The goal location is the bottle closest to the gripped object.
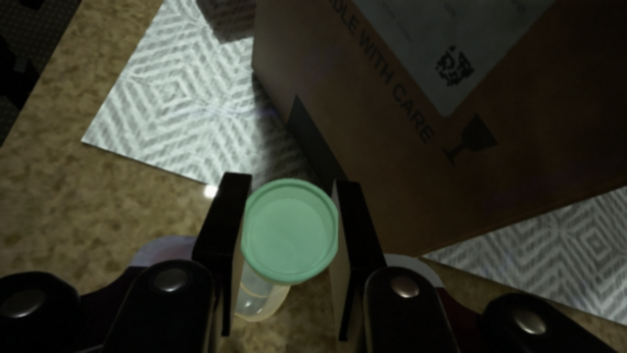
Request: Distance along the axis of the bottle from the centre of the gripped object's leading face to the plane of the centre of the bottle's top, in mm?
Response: Unclear from nearly end-on: roughly 18 to 31 mm. A look from the side would settle it.
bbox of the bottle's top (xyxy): [237, 238, 294, 296]
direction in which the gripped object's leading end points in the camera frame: [-0.12, 0.34, 0.93]
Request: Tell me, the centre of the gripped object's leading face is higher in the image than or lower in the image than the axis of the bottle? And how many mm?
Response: higher, 5 mm
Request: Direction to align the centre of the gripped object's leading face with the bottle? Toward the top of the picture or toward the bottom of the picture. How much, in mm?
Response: down, 5 mm
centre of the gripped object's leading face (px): (285, 242)
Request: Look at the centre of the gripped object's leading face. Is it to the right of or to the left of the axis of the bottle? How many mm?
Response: right, 3 mm
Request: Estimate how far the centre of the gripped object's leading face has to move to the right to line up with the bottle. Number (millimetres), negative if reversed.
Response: -3
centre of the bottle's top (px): (266, 266)
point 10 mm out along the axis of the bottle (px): (269, 262)
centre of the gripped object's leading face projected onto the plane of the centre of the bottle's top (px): (275, 252)
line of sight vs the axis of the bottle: 9 deg
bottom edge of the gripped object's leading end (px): (284, 286)
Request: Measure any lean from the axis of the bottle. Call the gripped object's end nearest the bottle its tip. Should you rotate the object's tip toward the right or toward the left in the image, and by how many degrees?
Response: Toward the left, 6°
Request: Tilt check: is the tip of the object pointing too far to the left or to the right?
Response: right
